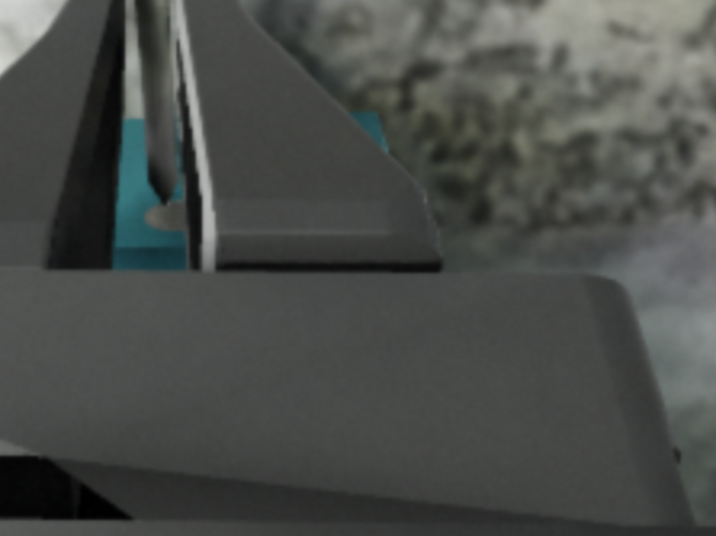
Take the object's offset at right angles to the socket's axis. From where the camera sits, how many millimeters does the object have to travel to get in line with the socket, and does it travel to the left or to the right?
2.3 mm, to the right
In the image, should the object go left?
No
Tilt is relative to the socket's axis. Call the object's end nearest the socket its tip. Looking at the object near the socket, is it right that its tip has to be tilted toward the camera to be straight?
Yes
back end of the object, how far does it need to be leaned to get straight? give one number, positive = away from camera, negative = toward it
+15°
